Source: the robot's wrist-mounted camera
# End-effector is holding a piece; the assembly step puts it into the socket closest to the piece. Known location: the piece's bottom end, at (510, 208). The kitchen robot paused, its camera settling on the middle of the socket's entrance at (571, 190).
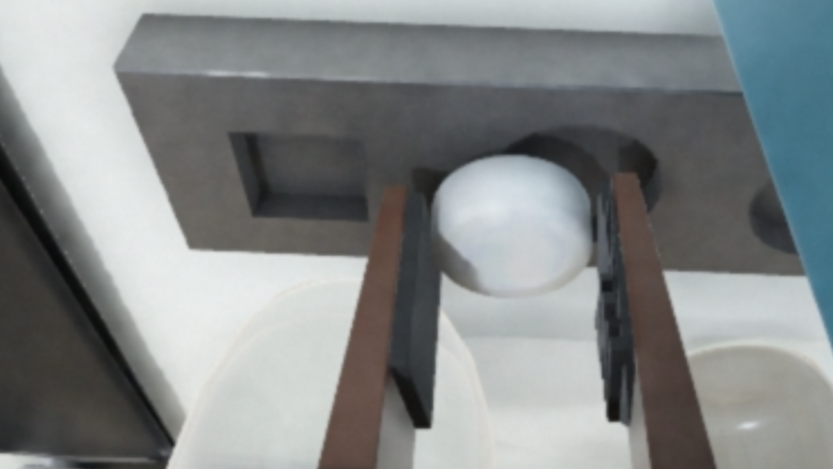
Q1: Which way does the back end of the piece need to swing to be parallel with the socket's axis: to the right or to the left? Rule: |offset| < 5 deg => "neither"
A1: neither
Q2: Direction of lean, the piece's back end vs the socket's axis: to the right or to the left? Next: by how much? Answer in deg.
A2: 0 deg
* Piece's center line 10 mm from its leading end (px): (510, 248)
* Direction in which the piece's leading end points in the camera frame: [0.05, -0.74, 0.67]
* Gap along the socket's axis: 5.0 mm
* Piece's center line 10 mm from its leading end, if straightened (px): (511, 248)
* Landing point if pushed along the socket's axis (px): (510, 190)
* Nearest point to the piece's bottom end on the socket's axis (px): (572, 209)
